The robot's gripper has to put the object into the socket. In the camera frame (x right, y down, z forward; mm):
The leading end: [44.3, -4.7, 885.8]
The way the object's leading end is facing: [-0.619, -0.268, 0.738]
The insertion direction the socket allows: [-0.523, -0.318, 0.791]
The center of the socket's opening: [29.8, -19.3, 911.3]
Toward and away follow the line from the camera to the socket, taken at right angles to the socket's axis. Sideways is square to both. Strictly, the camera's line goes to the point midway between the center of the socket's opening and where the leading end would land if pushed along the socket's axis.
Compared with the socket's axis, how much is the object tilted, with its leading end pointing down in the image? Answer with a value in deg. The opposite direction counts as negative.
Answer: +5
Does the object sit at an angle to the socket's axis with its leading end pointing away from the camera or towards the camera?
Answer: Towards
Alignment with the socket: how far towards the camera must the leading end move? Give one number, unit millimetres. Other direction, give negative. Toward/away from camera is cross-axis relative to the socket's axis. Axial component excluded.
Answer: 0
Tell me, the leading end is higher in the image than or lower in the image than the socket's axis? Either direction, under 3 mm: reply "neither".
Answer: Lower
